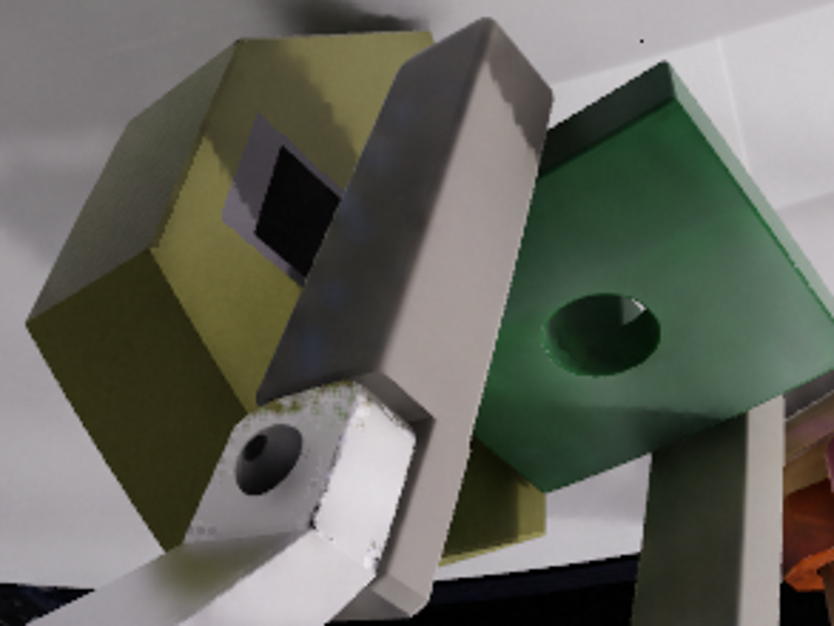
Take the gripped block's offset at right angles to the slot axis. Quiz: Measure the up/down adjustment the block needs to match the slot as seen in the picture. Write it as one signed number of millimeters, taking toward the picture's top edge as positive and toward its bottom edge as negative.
+14.0 mm
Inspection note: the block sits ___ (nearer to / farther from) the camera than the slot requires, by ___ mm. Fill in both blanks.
Farther from, 2.1 mm
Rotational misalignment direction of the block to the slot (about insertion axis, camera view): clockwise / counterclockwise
clockwise
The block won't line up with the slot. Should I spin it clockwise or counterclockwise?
Spin it 5° counterclockwise.
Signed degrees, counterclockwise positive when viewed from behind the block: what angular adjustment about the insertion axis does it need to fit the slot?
+5
